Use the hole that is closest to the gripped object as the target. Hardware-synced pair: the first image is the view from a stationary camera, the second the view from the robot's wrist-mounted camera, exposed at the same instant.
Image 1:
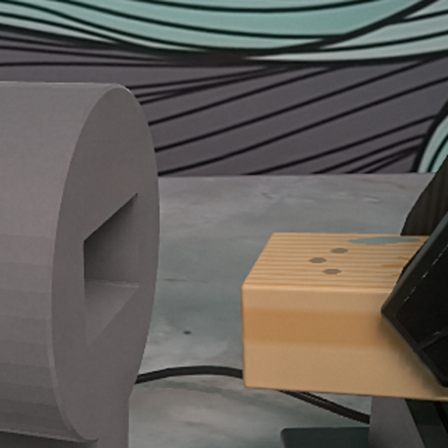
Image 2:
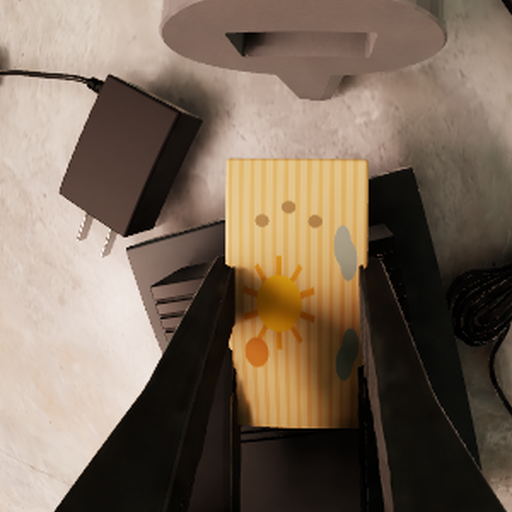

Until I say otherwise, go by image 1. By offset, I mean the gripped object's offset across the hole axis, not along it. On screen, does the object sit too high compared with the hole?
No
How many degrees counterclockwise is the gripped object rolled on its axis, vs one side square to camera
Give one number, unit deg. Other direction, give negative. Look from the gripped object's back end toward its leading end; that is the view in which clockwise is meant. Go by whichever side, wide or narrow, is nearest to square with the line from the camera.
20.3
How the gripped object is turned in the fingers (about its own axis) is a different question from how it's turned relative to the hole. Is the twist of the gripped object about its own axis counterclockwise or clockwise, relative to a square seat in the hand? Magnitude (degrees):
0.3 degrees clockwise
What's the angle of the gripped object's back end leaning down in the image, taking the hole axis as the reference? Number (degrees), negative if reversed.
-3.1
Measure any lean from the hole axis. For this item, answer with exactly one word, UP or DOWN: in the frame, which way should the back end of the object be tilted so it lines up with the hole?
DOWN
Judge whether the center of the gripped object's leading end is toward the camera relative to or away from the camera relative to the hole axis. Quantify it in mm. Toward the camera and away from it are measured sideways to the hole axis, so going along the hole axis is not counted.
1.2 mm away
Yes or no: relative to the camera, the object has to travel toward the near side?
Yes
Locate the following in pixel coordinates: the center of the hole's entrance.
(113,266)
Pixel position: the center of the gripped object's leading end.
(257,306)
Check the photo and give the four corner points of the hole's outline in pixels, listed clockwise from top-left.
(82,241), (137,192), (138,287), (86,349)
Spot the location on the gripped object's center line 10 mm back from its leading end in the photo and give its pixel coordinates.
(321,308)
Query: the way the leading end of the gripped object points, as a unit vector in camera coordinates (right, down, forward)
[-0.93, -0.05, 0.35]
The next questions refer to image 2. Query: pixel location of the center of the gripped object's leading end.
(299,161)
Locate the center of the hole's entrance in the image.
(302,45)
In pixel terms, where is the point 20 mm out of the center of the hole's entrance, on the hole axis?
(300,139)
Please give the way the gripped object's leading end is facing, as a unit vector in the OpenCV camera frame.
[0.01, -1.00, 0.02]
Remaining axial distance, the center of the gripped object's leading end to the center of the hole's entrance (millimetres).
24.5 mm
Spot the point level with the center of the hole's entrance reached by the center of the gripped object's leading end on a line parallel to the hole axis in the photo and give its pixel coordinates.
(302,51)
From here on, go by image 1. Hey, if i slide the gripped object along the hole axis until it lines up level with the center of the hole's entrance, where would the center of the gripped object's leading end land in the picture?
(113,293)
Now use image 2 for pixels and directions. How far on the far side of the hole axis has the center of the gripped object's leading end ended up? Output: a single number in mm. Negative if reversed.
4.6
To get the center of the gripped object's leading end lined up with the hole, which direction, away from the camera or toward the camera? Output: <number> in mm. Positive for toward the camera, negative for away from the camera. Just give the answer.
4.6
